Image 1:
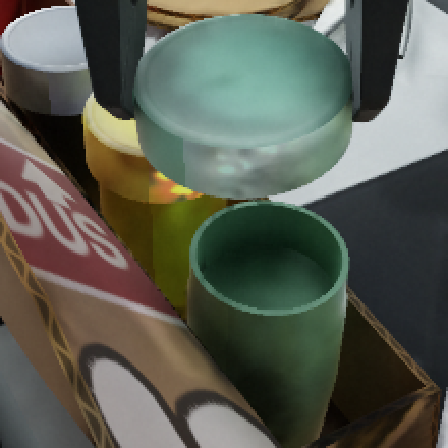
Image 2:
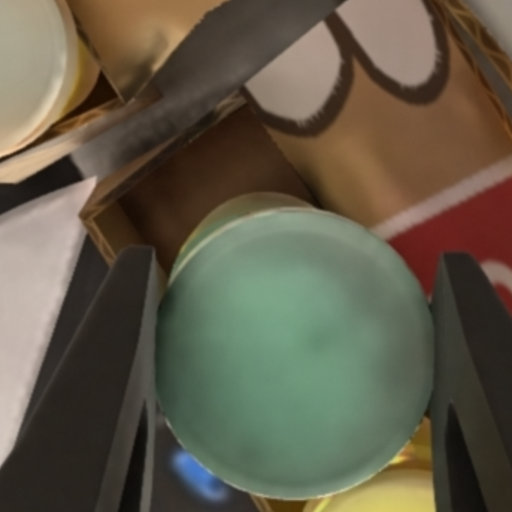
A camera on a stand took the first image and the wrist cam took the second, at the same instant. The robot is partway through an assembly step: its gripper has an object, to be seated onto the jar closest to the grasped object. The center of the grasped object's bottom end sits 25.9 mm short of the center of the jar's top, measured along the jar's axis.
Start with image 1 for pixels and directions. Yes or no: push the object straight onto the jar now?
No. Swing the object's rear end 3° to the right and 4° away from the viewer, pivoting on its leading end. Shift the object 5 mm to the right. Then guide it straight on.
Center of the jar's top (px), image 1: [269, 253]
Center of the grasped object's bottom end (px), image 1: [244, 123]
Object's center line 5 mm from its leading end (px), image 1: [243, 95]
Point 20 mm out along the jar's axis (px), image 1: [275, 154]
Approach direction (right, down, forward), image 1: [-0.01, 0.85, 0.53]
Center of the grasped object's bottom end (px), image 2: [291, 342]
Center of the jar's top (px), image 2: [258, 305]
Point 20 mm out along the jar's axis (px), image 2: [251, 337]
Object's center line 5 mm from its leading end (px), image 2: [293, 349]
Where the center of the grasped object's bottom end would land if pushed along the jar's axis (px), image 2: [294, 300]
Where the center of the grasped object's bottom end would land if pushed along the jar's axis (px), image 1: [238, 255]
